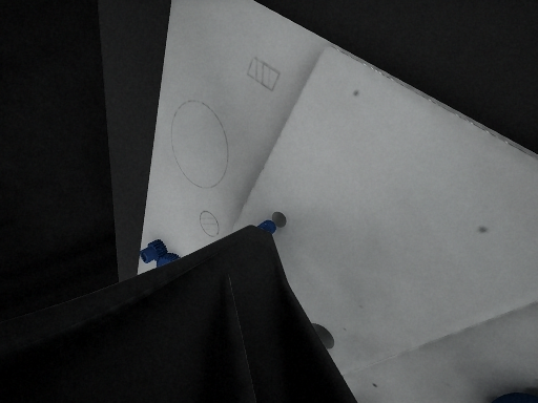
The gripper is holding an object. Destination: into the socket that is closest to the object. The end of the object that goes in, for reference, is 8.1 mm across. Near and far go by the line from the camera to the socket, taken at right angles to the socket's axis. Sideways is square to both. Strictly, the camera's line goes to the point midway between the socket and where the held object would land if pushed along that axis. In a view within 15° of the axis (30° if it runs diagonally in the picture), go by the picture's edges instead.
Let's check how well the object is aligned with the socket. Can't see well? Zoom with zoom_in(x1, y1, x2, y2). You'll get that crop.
zoom_in(210, 170, 320, 280)
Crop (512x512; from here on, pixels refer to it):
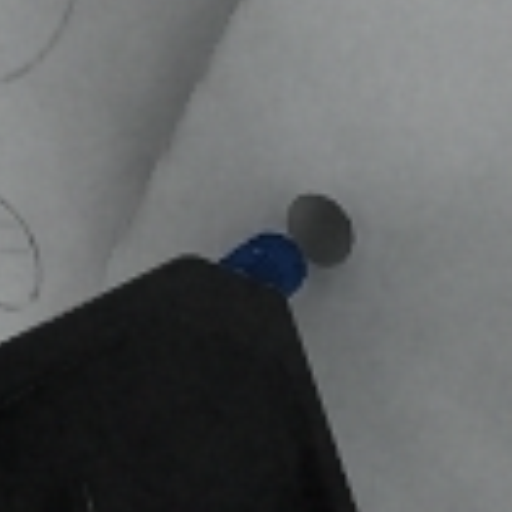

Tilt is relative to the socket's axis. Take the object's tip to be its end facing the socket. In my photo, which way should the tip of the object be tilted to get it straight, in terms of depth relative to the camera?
Toward the camera

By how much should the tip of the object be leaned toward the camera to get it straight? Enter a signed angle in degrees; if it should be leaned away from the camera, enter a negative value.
11°

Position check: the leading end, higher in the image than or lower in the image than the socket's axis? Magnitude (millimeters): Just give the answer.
lower, 0.2 mm

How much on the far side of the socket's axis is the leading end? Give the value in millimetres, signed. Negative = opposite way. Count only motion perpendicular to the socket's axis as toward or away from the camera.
6.2

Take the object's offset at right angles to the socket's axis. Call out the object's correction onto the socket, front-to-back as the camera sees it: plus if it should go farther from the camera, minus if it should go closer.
-6.2 mm
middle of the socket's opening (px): (318, 230)
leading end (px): (274, 263)
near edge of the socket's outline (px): (344, 212)
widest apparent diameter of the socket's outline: 77 px
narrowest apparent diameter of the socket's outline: 60 px
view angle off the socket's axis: 39 degrees
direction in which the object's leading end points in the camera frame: [0.41, -0.22, 0.88]
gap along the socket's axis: 2.6 mm
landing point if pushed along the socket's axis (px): (286, 255)
